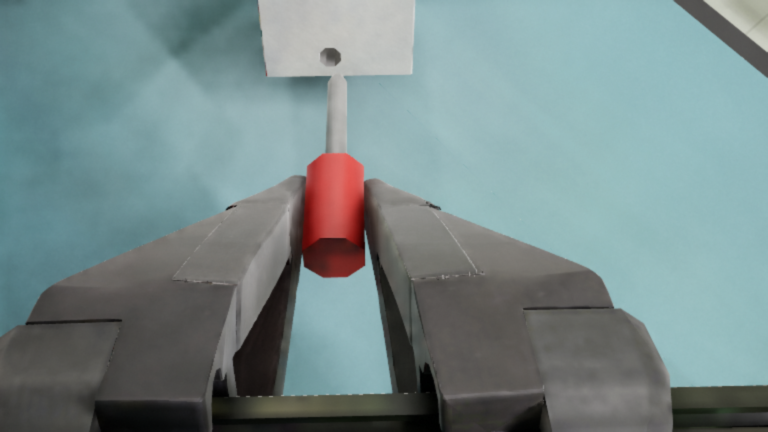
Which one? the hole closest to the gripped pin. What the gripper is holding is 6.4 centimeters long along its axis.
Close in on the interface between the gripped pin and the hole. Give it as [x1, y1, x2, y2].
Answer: [270, 0, 450, 180]
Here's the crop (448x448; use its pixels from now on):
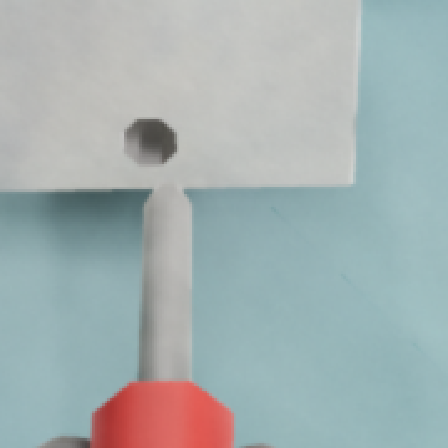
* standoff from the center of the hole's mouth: 21.9 mm
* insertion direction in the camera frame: [-0.05, -0.70, 0.72]
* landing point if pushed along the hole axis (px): (168,85)
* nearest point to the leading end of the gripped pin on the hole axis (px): (148,249)
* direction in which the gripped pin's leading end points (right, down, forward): [-0.03, -0.73, 0.68]
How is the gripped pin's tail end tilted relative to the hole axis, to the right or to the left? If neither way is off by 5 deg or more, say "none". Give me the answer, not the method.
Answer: none
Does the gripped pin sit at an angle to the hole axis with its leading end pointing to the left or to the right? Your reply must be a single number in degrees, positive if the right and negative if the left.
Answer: 1
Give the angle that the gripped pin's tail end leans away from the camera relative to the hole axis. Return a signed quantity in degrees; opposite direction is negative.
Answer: 3
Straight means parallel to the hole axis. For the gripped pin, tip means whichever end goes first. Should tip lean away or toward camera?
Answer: away
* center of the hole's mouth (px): (149,142)
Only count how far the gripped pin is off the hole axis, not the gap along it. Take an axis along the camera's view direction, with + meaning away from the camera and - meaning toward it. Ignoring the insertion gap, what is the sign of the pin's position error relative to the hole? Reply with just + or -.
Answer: -
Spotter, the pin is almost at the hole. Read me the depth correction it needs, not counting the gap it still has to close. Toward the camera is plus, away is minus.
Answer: -7.8 mm
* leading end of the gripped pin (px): (168,189)
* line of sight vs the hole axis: 32 deg
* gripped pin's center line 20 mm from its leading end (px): (166,308)
